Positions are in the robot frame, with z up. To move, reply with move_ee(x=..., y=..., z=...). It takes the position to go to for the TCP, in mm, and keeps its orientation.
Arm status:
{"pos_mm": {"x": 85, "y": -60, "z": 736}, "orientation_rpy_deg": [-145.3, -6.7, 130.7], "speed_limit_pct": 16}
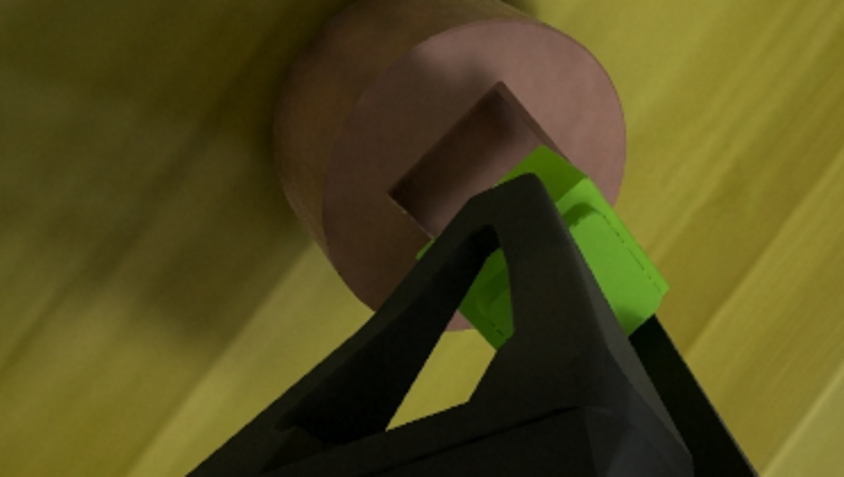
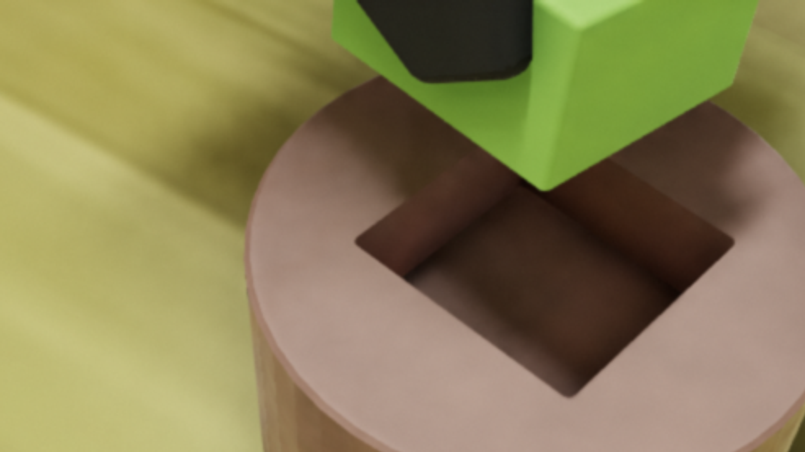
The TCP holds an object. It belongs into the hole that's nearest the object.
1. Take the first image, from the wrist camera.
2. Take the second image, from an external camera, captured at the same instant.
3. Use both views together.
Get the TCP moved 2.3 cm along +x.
move_ee(x=108, y=-60, z=736)
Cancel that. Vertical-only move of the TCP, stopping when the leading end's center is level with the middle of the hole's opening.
move_ee(x=85, y=-60, z=711)
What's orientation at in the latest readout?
[-145.3, -6.7, 130.7]
